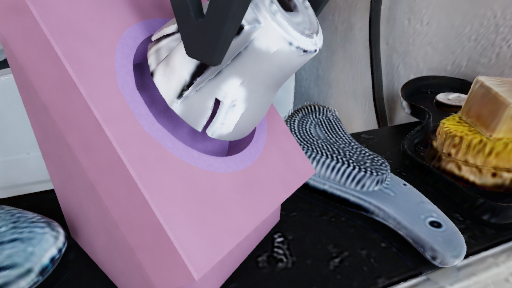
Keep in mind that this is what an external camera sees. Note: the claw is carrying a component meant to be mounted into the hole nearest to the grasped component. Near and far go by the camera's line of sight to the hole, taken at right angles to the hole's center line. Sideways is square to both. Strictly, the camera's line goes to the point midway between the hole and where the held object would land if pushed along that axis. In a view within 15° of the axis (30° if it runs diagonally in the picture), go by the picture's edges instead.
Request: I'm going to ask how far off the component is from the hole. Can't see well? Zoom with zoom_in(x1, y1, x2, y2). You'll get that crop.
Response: zoom_in(110, 0, 350, 240)
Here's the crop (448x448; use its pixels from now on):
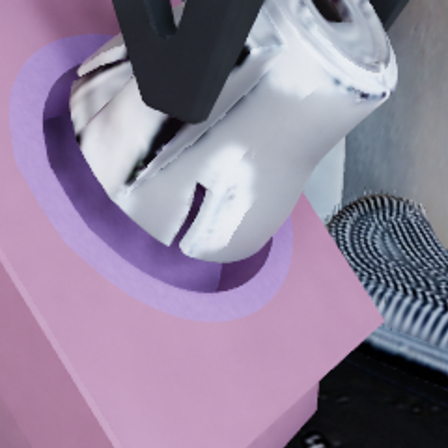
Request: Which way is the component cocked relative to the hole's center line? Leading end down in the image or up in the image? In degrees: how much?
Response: Up, 1 degree
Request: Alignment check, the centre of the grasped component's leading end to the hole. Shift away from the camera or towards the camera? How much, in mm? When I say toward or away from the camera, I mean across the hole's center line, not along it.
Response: Towards, 6.5 mm
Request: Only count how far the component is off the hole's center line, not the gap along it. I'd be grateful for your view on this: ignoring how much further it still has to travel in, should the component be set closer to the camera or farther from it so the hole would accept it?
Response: closer
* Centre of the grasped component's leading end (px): (184, 152)
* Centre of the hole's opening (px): (174, 170)
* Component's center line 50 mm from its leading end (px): (318, 26)
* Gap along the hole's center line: 1.5 mm
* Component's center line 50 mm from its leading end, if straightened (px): (313, 23)
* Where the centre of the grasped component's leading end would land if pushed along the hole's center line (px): (181, 155)
